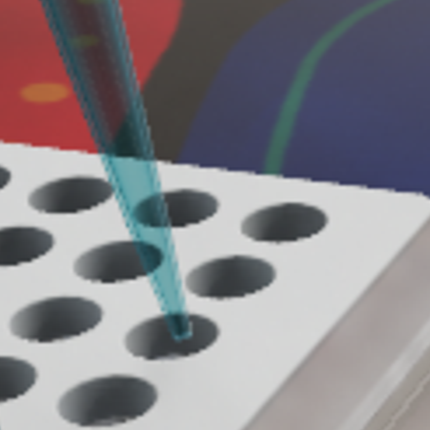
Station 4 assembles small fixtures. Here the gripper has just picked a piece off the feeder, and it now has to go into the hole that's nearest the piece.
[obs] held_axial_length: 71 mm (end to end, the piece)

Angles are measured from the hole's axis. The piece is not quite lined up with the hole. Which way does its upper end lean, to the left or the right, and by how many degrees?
To the left, 9°
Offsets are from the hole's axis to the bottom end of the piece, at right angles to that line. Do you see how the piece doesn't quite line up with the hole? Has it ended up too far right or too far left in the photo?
It's ended up too far right.
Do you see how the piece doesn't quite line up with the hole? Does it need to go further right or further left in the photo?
It needs to go further left.
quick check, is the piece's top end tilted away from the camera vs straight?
yes
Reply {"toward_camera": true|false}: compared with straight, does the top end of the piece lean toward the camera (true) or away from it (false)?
{"toward_camera": false}
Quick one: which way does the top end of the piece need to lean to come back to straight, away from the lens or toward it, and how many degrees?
Toward the lens, 12°
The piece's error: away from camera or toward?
Toward the camera.
